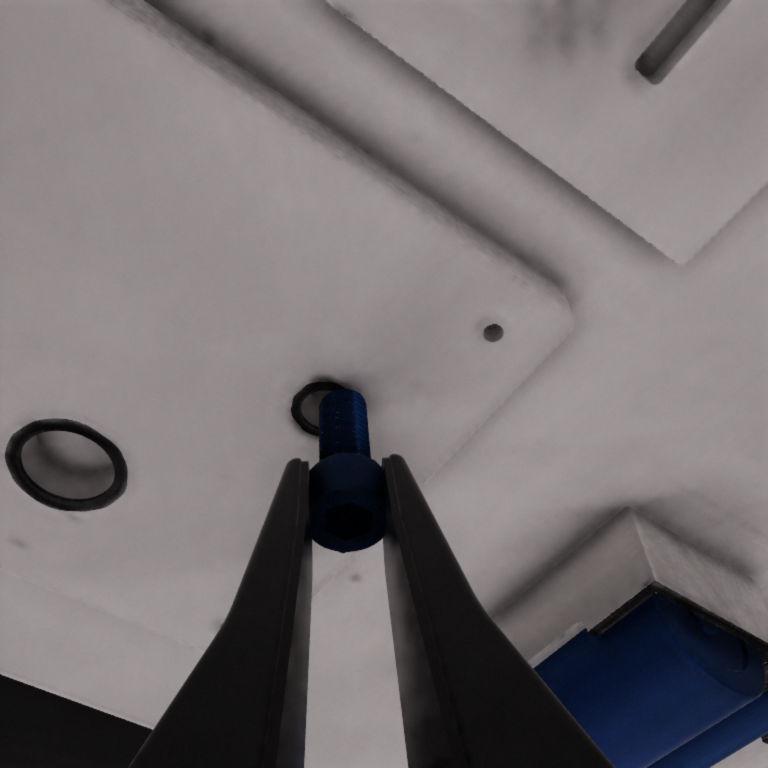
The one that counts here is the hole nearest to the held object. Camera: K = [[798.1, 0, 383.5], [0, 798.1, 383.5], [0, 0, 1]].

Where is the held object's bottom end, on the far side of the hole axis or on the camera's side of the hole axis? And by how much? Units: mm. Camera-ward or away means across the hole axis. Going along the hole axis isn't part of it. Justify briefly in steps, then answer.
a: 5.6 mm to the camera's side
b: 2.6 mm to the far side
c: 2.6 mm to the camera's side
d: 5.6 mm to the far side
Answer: Leading end at (342, 406), hole at (325, 410)
Gap along the axis ≈ 1.8 mm
Pushed straight in, it lands at (343, 400)
Its miss has a component of 12.0 px towards the camera
Scale that way ≈ 4.64 px/mm
Offset = 12.0 / 4.64 = 2.6 mm
So: c

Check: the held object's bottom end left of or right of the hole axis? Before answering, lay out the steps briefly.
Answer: Leading end at (342, 406), hole at (325, 410)
Gap along the axis ≈ 1.8 mm
Pushed straight in, it lands at (343, 400)
Its miss has a component of 16.4 px right
Scale that way ≈ 5.75 px/mm
Offset = 16.4 / 5.75 = 2.9 mm
So: Right

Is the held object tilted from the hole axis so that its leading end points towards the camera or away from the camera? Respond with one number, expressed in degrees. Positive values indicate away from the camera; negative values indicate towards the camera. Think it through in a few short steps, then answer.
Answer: If it were straight, the held object would be seen about 36° from end-on
It's seen about 36° from end-on
Its back end leans 36 - 36 = 0°
So: 0

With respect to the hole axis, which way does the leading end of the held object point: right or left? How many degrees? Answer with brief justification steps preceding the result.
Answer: Leading end at (342, 406)
20 mm back along its center line: (346, 483)
If it were straight, that would be at (337, 483)
The difference has a component of 8.8 px right
At about 6.63 px/mm, that's 8.8 / 6.63 = 1.3 mm
Its back end leans asin(1.3 / 20) = 4° that way, so its leading end points left
So: Left, 4°
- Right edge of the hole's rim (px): (350, 412)
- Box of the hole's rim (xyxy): [300, 390, 350, 430]
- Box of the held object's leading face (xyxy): [318, 386, 366, 425]
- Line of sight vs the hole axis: 36°
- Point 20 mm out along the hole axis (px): (318, 487)
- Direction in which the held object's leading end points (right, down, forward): [-0.07, -0.56, 0.82]
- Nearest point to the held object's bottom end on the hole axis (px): (325, 416)
